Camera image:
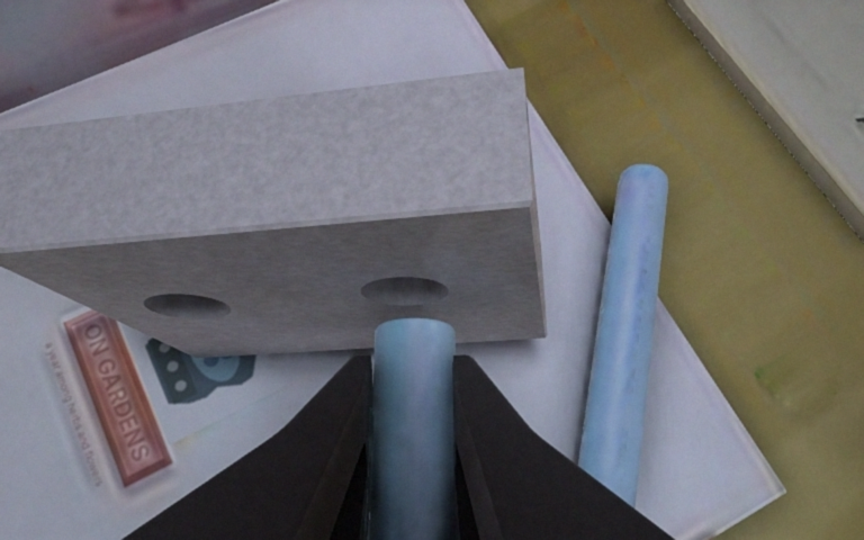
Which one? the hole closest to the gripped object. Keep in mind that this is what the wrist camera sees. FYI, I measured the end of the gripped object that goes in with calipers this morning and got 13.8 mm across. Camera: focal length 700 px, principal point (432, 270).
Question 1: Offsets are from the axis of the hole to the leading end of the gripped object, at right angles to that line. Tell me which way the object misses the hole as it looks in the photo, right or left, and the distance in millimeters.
Right, 1.8 millimeters
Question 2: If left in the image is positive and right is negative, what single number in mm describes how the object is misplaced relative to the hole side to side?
-1.8 mm
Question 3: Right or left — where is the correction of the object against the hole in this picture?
Left
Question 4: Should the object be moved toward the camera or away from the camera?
toward the camera
